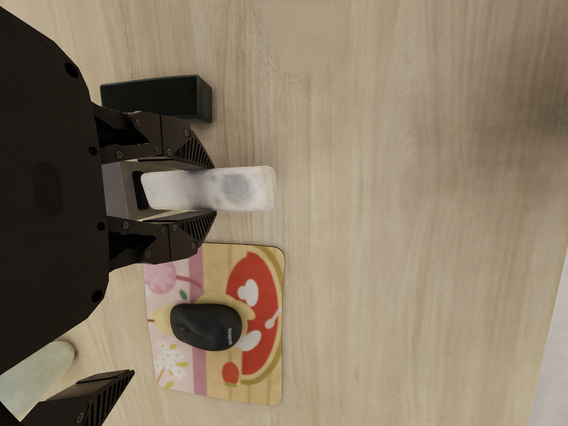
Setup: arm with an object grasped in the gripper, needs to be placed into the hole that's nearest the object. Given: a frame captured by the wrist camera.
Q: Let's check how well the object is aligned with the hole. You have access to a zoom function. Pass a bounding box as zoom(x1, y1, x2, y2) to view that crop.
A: zoom(80, 90, 300, 310)
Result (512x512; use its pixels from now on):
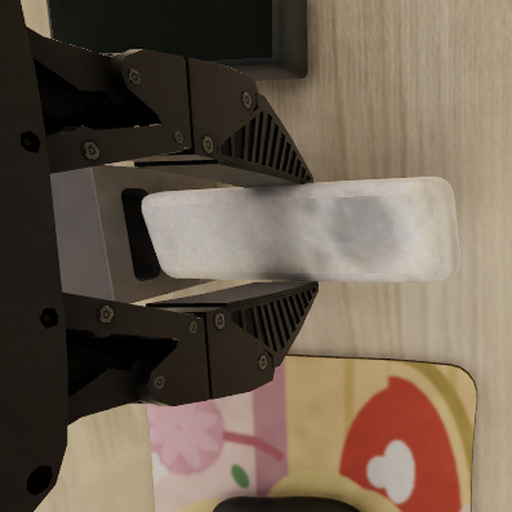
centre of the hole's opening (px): (141, 234)
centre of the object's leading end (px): (159, 235)
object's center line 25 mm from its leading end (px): (201, 234)
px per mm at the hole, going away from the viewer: 1.8
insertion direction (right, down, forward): [-0.99, 0.01, 0.13]
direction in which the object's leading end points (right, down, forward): [-0.95, -0.02, 0.32]
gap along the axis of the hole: 0.0042 m
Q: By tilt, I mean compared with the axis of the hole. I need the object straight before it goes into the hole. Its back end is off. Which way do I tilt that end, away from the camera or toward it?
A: Away from the camera.
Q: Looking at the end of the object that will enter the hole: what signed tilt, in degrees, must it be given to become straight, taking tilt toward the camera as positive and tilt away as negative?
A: 12°
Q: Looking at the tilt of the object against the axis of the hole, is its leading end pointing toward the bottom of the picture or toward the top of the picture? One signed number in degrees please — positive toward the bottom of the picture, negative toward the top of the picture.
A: 0
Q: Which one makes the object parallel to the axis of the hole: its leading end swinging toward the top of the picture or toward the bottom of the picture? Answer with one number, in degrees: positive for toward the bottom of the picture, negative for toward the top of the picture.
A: 0
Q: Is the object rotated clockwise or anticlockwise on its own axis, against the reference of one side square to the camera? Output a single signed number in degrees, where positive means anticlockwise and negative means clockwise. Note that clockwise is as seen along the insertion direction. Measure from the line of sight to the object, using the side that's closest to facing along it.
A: 14
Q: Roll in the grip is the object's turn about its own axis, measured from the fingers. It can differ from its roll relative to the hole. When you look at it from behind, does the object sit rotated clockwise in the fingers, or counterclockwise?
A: counterclockwise
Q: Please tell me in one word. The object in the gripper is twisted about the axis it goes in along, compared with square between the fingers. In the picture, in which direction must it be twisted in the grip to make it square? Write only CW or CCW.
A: CW
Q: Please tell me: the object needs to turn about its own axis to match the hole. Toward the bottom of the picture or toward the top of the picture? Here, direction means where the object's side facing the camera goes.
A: up
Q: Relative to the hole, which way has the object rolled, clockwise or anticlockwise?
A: anticlockwise
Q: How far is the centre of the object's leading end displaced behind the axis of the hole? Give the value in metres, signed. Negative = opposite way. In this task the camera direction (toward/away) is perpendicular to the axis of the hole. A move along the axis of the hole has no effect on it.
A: 0.0054
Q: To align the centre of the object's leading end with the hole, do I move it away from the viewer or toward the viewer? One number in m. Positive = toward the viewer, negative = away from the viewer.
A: 0.0054
